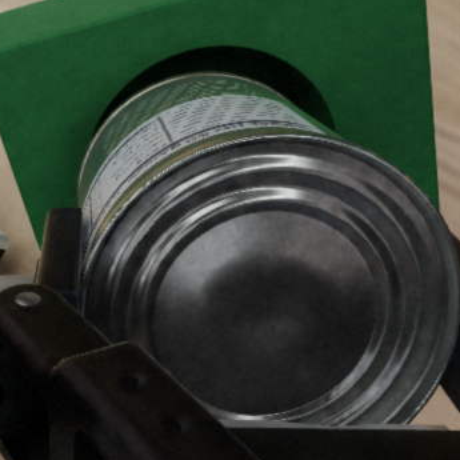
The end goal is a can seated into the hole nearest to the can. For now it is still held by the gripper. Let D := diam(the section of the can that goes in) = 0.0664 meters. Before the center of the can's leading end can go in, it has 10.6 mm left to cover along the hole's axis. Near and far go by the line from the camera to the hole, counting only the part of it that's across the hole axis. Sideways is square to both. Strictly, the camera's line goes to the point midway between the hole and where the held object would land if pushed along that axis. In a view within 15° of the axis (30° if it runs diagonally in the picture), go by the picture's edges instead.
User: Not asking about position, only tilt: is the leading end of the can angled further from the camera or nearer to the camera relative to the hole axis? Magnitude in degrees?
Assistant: 9° further
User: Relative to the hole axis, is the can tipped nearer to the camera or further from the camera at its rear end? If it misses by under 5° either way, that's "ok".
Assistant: Nearer
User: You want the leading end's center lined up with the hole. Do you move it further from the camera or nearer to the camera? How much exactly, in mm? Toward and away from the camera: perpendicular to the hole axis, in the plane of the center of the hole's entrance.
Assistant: 0 mm
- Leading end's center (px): (202, 197)
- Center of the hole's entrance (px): (212, 171)
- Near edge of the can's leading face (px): (148, 85)
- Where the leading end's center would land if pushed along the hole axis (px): (194, 180)
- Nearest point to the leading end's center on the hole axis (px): (220, 187)
